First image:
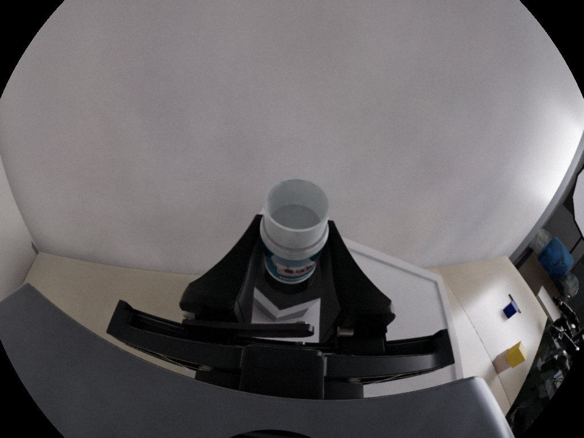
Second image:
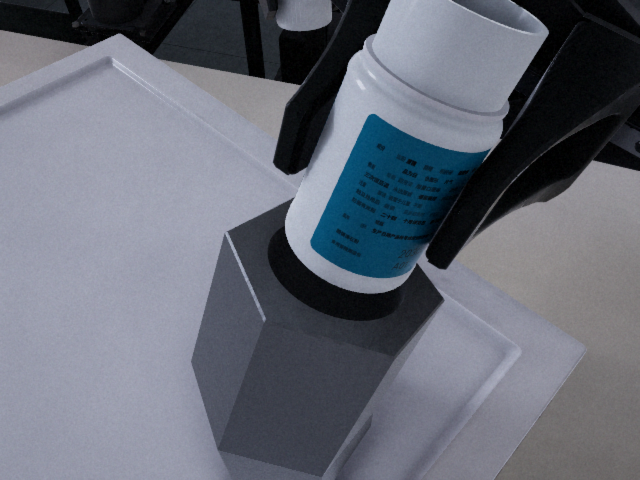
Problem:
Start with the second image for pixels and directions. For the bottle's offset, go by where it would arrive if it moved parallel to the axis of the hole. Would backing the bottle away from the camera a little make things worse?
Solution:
No

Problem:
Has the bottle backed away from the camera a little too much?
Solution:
No

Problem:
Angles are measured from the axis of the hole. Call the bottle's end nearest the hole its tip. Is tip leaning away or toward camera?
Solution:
away

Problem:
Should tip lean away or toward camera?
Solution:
toward

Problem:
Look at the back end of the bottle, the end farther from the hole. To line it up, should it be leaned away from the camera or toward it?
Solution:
Away

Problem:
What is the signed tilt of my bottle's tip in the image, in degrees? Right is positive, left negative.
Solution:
-3°

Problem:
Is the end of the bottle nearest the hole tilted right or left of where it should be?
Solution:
left
